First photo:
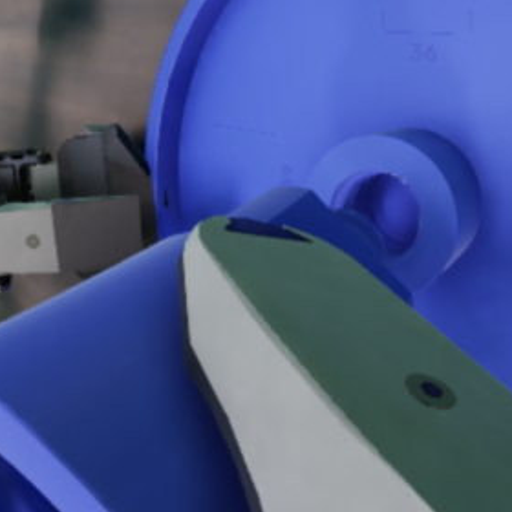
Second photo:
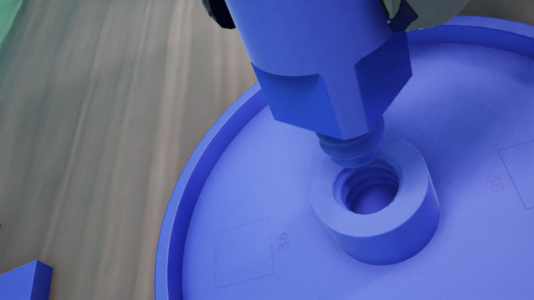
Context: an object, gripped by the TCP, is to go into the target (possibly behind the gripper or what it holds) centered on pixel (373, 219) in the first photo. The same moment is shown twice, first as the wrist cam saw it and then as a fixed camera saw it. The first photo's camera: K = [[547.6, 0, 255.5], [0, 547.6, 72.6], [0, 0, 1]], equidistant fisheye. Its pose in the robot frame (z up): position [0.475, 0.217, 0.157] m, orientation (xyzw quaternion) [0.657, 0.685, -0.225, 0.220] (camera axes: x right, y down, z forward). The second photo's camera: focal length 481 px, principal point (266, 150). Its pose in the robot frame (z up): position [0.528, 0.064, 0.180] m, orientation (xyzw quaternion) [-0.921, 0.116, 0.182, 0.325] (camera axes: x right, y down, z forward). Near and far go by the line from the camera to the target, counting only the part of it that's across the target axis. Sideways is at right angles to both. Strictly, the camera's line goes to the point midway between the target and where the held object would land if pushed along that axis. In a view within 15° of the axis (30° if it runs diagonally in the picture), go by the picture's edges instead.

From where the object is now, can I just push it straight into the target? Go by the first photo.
No. Tilt the object's rear end 10° toward the top of the picture and 2° to the far side, pivoting on its leading end. Shift the object 2.0 mm toward the top of the picture. Then guide it straight in.
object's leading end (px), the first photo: (346, 242)
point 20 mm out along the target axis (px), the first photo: (335, 238)
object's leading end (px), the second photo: (355, 151)
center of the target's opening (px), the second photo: (366, 182)
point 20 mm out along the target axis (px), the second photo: (350, 152)
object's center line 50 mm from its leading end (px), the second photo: (319, 24)
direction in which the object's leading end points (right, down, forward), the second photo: [0.31, 0.69, 0.66]
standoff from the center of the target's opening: 17.7 mm
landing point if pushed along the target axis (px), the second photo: (368, 178)
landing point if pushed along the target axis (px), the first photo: (379, 225)
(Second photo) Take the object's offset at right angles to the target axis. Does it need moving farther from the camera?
No.
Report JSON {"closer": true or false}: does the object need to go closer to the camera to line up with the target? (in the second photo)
{"closer": true}
